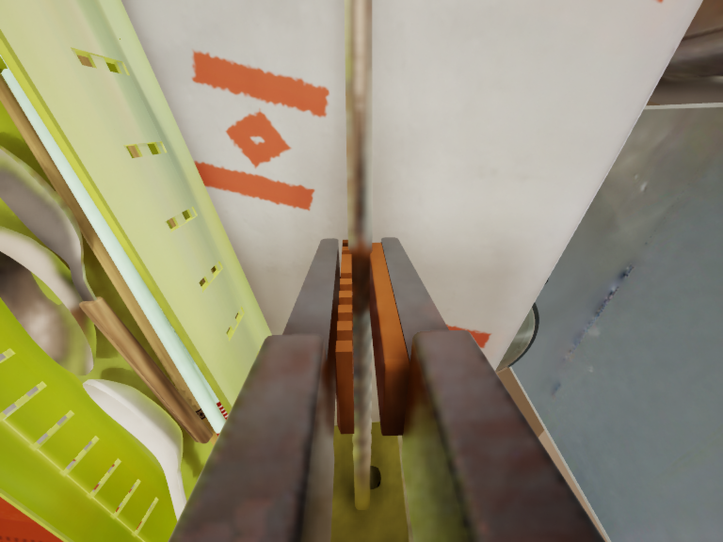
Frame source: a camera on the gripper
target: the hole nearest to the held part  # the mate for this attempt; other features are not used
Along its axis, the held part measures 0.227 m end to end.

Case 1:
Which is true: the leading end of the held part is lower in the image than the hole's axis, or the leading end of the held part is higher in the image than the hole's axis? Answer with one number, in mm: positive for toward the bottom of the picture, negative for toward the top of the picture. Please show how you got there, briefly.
Leading end at x=362, y=502, hole at x=371, y=477
Gap along the axis ≈ 3.3 mm
Pushed straight in, it lands at x=364, y=503
Its miss has a component of 26.0 px toward the bottom of the picture
Scale that way ≈ 3.39 px/mm
Offset = 26.0 / 3.39 = 7.7 mm
=> 7.7
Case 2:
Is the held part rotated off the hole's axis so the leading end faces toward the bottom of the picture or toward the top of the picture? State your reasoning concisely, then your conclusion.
Leading end at x=362, y=502
50 mm back along its center line: x=361, y=398
If it were straight, that would be at x=319, y=483
The difference has a component of 86.7 px toward the top of the picture
At about 4.43 px/mm, that's 86.7 / 4.43 = 19.6 mm
Its tail end leans asin(19.6 / 50) = 23° that way, so its leading end points toward the bottom of the picture
=> down
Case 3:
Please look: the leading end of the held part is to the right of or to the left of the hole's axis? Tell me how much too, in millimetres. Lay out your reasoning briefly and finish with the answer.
Leading end at x=362, y=502, hole at x=371, y=477
Gap along the axis ≈ 3.3 mm
Pushed straight in, it lands at x=364, y=503
Its miss has a component of 7.7 px to the left
Scale that way ≈ 2.7 px/mm
Offset = 7.7 / 2.7 = 2.9 mm
=> 2.9 mm left
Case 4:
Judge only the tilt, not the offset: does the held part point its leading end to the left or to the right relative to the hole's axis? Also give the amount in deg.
10° left
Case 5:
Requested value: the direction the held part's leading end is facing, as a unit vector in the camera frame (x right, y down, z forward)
[0.00, 0.91, 0.42]
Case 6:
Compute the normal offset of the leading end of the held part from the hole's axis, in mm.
8.2
